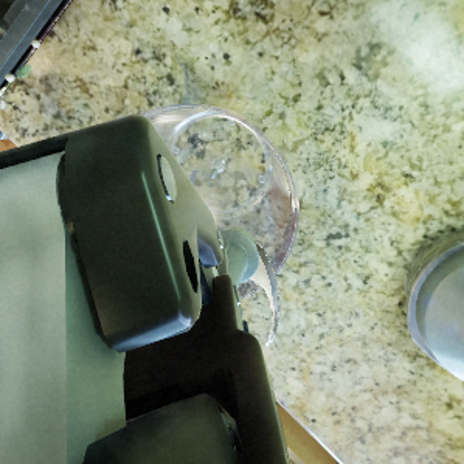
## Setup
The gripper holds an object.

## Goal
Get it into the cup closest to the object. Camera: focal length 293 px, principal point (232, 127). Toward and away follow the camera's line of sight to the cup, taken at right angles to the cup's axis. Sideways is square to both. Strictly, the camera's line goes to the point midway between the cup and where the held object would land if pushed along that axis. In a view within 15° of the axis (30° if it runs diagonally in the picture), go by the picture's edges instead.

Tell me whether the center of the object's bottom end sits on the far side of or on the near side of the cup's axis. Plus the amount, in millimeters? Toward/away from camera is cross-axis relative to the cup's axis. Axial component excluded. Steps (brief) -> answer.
Leading end at (236, 249), cup at (189, 210)
Gap along the axis ≈ 17.0 mm
Pushed straight in, it lands at (239, 233)
Its miss has a component of 1.8 px to the far side
Scale that way ≈ 1.46 px/mm
Offset = 1.8 / 1.46 = 1.2 mm
So: 1.2 mm to the far side

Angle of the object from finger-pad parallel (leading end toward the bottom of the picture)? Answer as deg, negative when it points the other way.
-1

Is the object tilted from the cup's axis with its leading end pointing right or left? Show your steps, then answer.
Leading end at (236, 249)
10 mm back along its center line: (232, 257)
If it were straight, that would be at (233, 259)
The difference has a component of 2.1 px left
At about 1.89 px/mm, that's 2.1 / 1.89 = 1.1 mm
Its tail end leans asin(1.1 / 10) = 6° that way, so its leading end points right
So: Right

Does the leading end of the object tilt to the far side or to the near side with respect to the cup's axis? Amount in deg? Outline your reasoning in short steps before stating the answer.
Leading end at (236, 249)
10 mm back along its center line: (232, 257)
If it were straight, that would be at (233, 259)
The difference has a component of 1.5 px to the near side
At about 1.68 px/mm, that's 1.5 / 1.68 = 0.9 mm
Its tail end leans asin(0.9 / 10) = 5° that way, so its leading end points to the far side
So: 5° to the far side
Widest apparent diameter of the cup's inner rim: 207 px
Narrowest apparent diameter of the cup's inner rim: 189 px
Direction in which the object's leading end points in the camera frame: [0.20, -0.03, 0.98]
